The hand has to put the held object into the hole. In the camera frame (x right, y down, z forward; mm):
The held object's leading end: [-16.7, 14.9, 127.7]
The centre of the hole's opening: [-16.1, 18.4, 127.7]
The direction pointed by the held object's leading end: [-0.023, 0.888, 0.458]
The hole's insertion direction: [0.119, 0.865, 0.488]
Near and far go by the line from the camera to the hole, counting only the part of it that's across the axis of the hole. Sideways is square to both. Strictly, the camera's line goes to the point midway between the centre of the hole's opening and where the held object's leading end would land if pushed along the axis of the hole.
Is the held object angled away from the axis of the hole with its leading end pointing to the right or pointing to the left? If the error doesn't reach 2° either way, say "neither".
left
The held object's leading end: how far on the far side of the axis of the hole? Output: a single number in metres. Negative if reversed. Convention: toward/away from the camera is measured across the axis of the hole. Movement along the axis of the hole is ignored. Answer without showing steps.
0.002
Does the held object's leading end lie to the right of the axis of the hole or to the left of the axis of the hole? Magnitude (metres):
0.000 m
